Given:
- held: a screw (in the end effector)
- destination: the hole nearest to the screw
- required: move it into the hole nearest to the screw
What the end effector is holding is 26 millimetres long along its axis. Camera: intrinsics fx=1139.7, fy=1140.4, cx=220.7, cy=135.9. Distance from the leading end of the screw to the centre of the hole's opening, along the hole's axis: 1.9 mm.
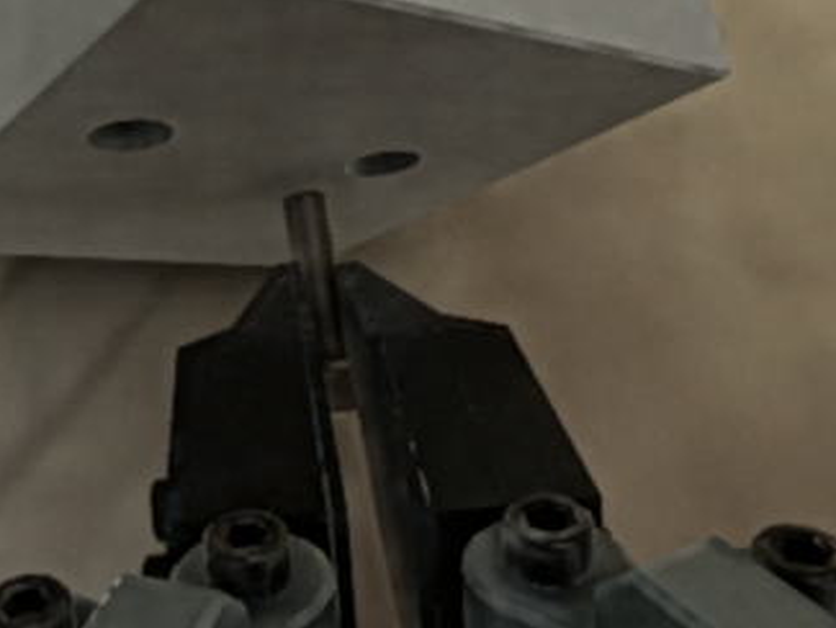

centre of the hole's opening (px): (382, 164)
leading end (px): (303, 196)
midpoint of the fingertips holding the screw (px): (316, 277)
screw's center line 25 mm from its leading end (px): (334, 403)
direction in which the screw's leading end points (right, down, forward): [-0.12, -0.93, 0.34]
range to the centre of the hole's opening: 13.9 cm
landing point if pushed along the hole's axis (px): (301, 181)
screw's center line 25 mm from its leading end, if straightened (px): (334, 402)
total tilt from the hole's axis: 1°
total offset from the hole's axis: 10 mm
